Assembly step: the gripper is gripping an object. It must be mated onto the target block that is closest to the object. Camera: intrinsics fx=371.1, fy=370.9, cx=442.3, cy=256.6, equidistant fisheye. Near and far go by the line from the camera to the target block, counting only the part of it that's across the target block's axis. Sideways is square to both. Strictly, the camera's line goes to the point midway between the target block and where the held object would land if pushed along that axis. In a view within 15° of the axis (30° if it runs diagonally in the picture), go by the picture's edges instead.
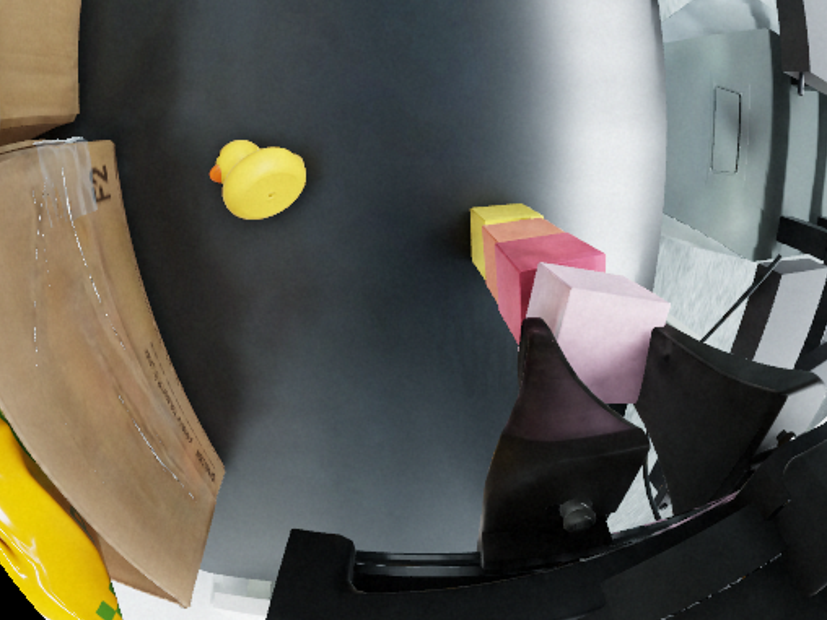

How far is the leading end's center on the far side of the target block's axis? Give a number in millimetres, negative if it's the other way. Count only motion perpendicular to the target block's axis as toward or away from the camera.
-0.4

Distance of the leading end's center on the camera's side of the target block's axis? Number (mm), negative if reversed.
0.4

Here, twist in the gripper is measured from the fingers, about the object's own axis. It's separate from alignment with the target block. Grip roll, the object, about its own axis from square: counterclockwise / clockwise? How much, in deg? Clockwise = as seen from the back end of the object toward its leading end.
10 degrees clockwise

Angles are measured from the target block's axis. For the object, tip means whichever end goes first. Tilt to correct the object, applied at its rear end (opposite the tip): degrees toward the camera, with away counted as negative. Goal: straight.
-11°

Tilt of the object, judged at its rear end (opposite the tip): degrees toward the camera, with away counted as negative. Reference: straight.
11°

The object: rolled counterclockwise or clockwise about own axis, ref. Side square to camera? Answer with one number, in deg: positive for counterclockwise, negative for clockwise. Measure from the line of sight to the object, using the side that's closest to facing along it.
34

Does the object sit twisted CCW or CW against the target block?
It sits twisted 16° CW.

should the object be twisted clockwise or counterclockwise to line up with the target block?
counterclockwise

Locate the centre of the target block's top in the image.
(564, 303)

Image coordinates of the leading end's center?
(571, 314)

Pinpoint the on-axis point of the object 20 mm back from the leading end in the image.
(592, 334)

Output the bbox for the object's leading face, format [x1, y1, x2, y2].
[516, 260, 624, 360]

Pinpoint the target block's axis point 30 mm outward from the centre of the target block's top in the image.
(603, 344)

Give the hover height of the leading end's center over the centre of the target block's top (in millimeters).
7.9

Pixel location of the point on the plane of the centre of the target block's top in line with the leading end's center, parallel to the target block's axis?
(562, 304)
